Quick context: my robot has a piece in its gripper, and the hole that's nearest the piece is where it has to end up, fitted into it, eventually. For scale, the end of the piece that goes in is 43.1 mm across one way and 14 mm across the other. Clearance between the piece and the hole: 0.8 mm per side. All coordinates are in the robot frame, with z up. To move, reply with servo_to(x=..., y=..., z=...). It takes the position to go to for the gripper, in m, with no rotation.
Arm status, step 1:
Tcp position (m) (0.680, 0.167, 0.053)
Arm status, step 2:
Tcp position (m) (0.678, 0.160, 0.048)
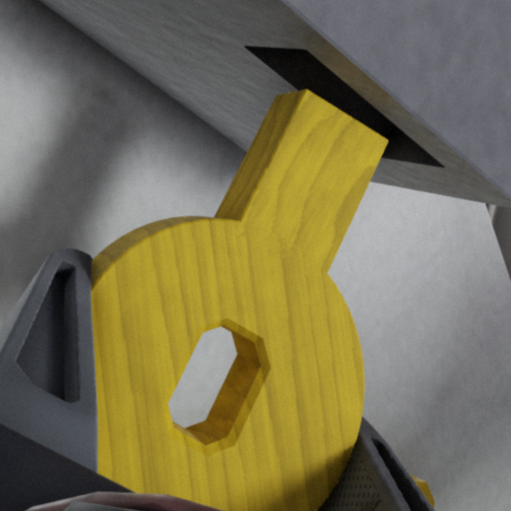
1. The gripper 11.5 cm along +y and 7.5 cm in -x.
servo_to(x=0.603, y=0.275, z=0.048)
